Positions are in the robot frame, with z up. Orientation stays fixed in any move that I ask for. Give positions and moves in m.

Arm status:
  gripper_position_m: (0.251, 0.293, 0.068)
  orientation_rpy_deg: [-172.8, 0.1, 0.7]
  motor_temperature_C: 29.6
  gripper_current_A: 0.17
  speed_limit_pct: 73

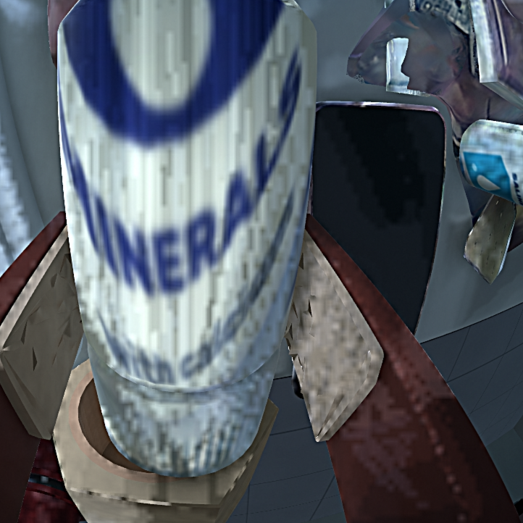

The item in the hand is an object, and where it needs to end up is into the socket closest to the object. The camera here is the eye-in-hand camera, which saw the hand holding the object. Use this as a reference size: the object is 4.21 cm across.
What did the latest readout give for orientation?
[-172.8, 0.1, 0.7]
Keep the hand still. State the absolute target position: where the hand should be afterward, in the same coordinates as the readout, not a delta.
(0.251, 0.293, 0.068)
